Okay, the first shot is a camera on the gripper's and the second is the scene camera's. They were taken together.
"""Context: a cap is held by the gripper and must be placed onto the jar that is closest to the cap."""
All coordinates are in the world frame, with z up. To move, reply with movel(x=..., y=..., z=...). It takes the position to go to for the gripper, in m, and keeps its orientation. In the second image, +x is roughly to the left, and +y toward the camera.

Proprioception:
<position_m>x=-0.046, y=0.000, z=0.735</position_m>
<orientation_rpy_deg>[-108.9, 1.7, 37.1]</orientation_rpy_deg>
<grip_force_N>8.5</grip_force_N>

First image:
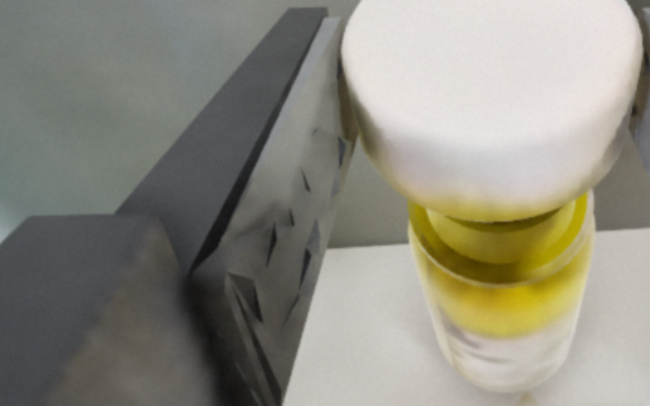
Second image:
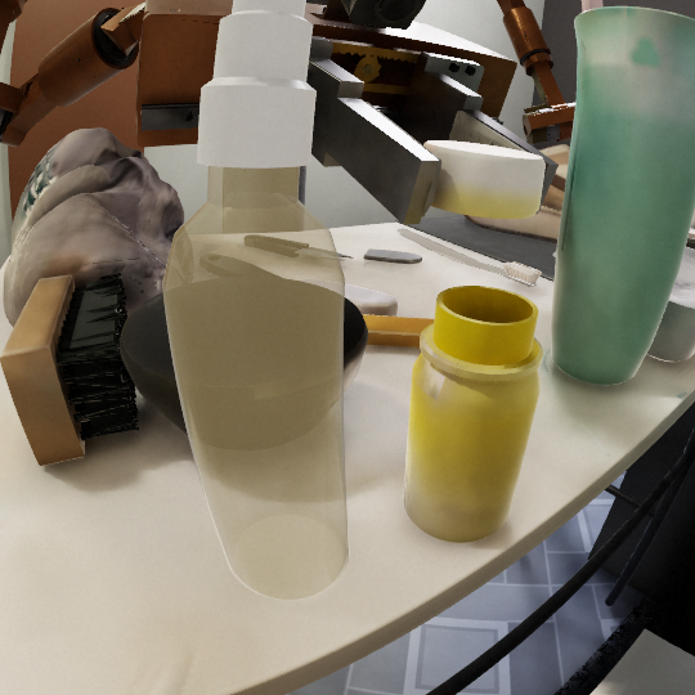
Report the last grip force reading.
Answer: 8.5 N

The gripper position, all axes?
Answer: x=-0.046, y=0.000, z=0.735

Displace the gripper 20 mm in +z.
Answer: movel(x=-0.046, y=0.000, z=0.755)

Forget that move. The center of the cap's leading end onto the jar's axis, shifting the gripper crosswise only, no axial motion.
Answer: movel(x=-0.051, y=0.008, z=0.735)
